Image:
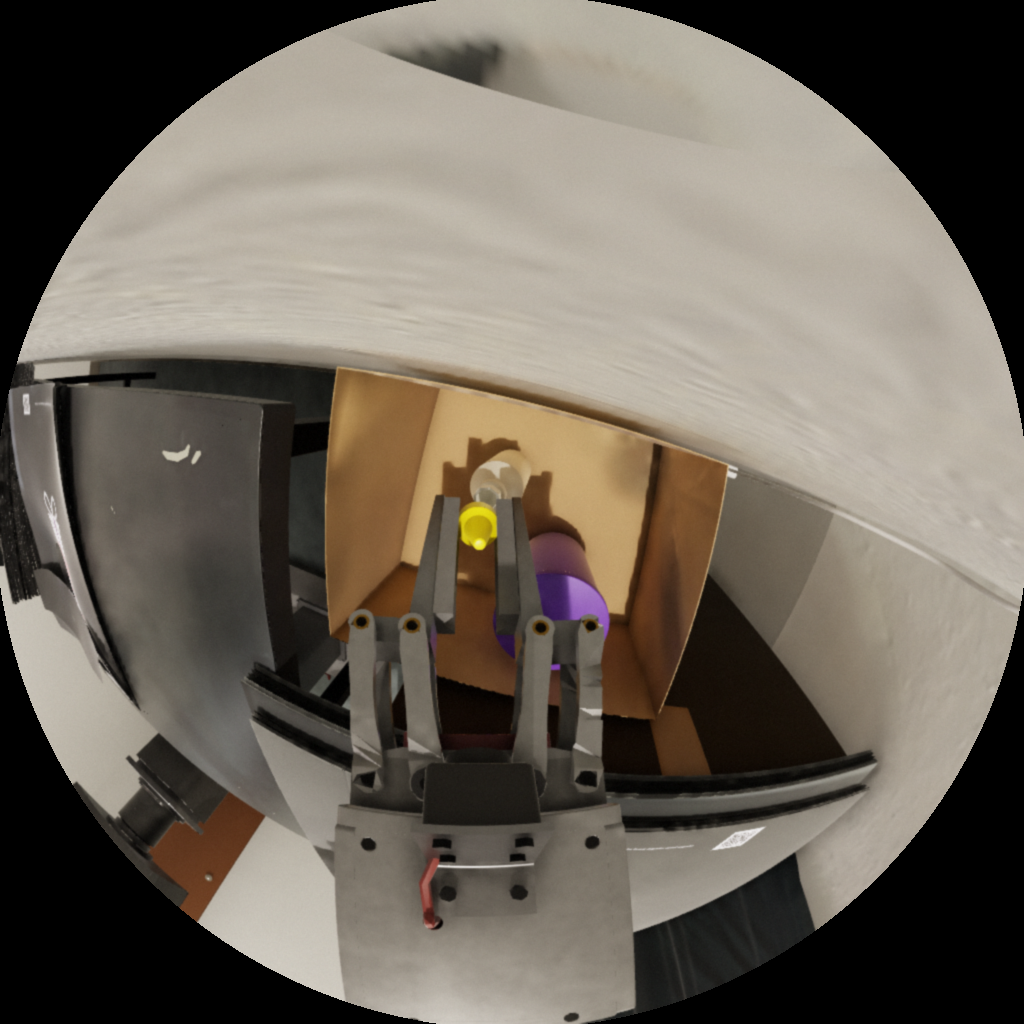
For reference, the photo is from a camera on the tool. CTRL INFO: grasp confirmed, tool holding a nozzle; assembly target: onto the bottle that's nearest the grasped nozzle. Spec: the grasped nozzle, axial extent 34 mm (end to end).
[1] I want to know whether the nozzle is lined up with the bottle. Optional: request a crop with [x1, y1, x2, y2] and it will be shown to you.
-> [430, 460, 530, 560]
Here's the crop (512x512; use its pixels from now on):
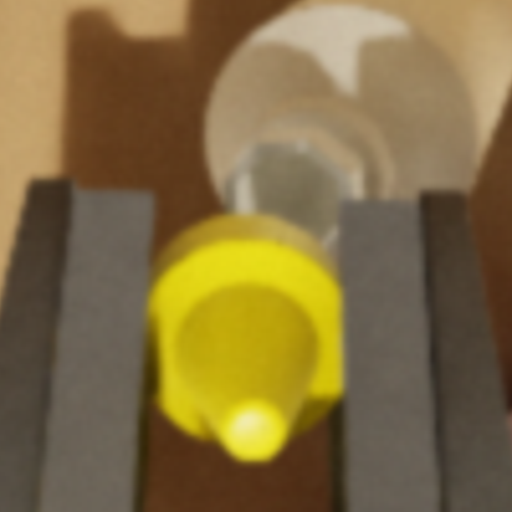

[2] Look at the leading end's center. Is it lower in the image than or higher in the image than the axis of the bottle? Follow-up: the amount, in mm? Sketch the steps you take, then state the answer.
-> Leading end at (244, 311), bottle at (288, 206)
Gap along the axis ≈ 26.5 mm
Pushed straight on, it lands at (293, 243)
Its miss has a component of 36.5 px down in the image
Scale that way ≈ 8.82 px/mm
Offset = 36.5 / 8.82 = 4.1 mm
So: 4.1 mm lower

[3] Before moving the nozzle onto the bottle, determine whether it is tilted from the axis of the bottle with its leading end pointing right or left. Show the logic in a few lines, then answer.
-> Leading end at (244, 311)
30 mm back along its center line: (252, 416)
If it were straight, that would be at (168, 416)
The difference has a component of 82.3 px right
At about 12.01 px/mm, that's 82.3 / 12.01 = 6.9 mm
Its tail end leans asin(6.9 / 30) = 13° that way, so its leading end points left
So: Left

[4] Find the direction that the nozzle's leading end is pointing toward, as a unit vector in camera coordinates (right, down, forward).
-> [-0.11, -0.26, 0.96]

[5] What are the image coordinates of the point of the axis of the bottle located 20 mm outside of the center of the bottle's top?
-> (251, 253)
